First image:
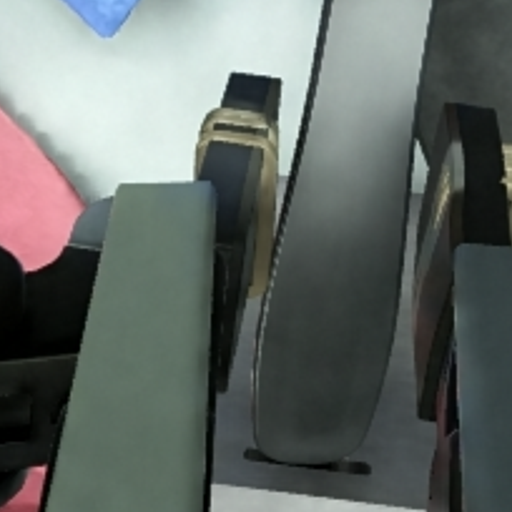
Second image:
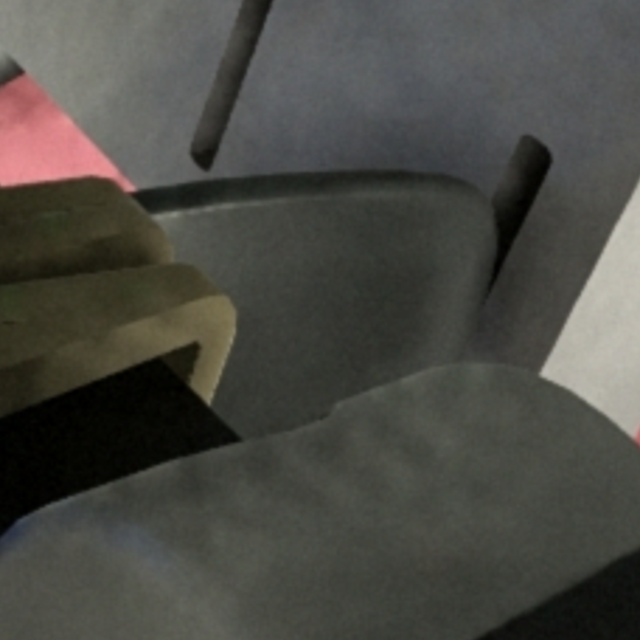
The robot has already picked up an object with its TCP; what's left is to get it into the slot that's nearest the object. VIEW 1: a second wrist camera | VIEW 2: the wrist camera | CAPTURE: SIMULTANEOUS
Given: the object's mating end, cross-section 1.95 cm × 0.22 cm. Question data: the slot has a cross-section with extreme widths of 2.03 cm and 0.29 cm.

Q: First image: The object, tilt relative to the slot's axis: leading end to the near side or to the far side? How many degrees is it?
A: far side, 1°
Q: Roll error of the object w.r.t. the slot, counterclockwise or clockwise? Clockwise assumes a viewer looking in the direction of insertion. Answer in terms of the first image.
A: counterclockwise
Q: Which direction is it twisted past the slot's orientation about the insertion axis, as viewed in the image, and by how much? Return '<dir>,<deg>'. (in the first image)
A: counterclockwise,9
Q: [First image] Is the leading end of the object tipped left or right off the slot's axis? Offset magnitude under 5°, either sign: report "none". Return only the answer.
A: none
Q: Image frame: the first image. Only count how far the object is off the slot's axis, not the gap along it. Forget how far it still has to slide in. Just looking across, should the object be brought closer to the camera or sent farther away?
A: farther away
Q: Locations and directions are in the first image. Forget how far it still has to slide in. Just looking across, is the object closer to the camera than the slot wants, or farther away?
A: closer
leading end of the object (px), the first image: (304, 461)
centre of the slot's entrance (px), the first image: (307, 461)
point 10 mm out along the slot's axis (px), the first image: (315, 412)
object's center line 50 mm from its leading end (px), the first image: (351, 184)
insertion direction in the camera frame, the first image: [-0.12, 0.89, 0.45]
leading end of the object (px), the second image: (475, 296)
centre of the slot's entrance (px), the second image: (478, 272)
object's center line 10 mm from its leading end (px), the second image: (366, 317)
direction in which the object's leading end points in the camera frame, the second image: [0.70, -0.09, 0.70]
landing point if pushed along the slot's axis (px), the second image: (489, 293)
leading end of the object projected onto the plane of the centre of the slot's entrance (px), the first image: (303, 467)
